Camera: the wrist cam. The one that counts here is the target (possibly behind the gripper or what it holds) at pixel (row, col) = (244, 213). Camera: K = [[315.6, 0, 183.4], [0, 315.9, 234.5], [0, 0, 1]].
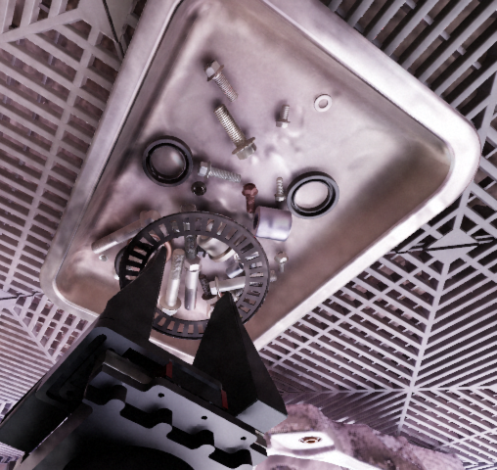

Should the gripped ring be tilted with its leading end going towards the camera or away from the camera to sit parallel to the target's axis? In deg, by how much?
11° towards

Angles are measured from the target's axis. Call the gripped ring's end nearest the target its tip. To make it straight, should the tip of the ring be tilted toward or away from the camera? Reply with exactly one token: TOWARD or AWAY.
TOWARD

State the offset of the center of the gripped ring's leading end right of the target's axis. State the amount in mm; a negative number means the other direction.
-10.9

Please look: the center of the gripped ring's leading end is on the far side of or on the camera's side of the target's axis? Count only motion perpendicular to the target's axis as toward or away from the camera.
Far side

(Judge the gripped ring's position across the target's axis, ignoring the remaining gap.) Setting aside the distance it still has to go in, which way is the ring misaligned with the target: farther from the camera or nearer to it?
Farther

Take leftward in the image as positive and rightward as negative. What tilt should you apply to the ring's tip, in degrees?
-4°

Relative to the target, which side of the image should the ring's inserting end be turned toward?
Right

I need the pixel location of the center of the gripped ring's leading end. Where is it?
(194, 280)

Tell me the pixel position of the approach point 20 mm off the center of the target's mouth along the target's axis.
(212, 263)

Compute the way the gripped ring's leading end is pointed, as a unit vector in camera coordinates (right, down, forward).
[0.02, -0.43, 0.90]

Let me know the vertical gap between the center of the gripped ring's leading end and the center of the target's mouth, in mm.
23.2

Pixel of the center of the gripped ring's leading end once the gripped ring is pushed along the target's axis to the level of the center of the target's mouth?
(196, 256)

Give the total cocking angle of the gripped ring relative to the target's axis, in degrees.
12
